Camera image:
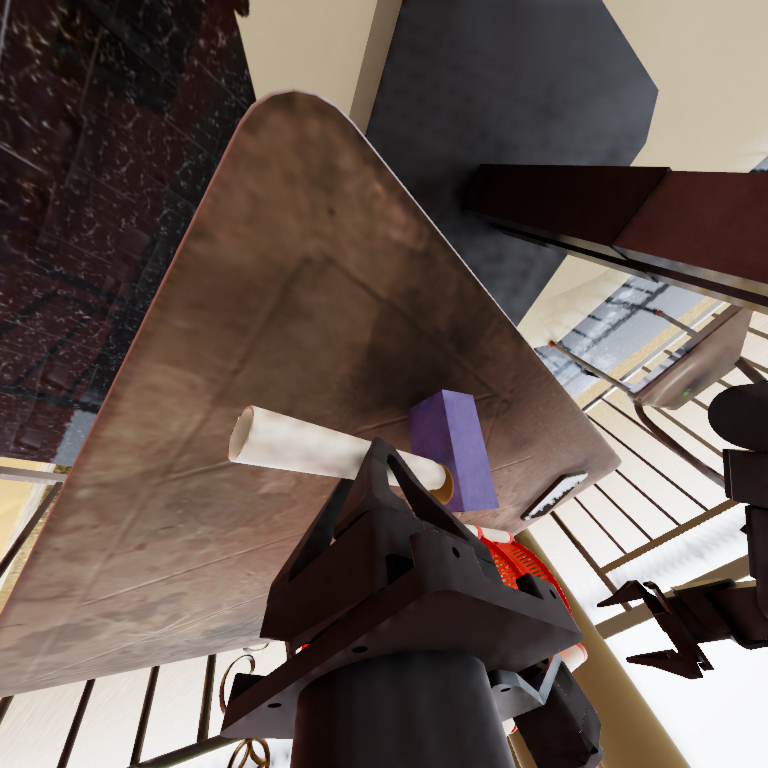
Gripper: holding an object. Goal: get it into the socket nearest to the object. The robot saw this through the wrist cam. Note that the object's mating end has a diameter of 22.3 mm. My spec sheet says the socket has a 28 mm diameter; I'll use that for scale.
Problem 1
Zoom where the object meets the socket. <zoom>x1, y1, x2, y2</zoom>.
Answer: <zoom>350, 410, 480, 540</zoom>
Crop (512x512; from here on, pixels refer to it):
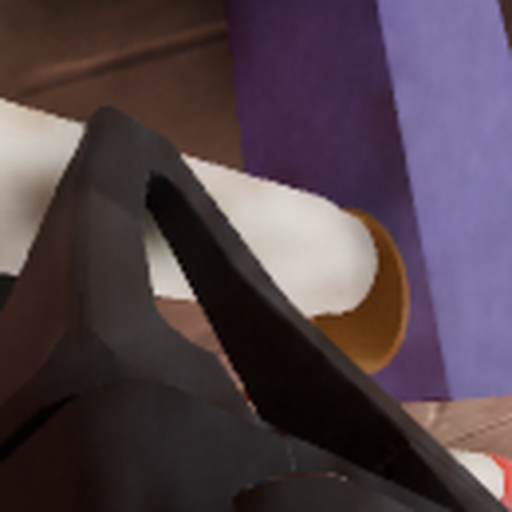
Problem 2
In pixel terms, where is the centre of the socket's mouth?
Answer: (352, 288)
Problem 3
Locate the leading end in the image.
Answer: (337, 261)
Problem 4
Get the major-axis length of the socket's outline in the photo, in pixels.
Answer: 153
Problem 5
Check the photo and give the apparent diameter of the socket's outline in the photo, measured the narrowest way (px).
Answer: 95
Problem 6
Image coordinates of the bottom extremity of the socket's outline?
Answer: (359, 366)
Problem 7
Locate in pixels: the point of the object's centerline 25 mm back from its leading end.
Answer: (259, 244)
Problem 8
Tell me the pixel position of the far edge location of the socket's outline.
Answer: (307, 289)
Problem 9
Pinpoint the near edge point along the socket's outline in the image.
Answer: (403, 288)
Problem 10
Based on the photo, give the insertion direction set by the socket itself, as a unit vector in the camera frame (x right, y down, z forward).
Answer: [0.86, 0.15, 0.48]
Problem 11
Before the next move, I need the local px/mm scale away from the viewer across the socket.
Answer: 3.4
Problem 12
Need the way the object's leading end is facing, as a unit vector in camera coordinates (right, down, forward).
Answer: [0.69, 0.35, 0.64]
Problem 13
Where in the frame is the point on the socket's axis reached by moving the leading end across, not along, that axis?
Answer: (335, 289)
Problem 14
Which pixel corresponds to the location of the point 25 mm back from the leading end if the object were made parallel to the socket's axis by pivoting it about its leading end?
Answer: (232, 263)
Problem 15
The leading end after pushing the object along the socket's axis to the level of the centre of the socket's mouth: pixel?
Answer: (353, 261)
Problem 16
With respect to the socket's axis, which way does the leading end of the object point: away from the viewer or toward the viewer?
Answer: away
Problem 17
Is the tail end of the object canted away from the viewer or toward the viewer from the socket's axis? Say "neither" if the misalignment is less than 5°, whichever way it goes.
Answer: toward
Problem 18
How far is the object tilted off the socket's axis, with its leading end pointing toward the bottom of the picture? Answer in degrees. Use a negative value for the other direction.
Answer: 7.1
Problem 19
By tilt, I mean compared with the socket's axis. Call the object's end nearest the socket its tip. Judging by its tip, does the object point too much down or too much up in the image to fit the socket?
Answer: down
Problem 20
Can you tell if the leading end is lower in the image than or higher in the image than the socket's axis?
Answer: higher
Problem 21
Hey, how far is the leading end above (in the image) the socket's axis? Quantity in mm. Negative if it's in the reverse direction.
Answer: 5.1
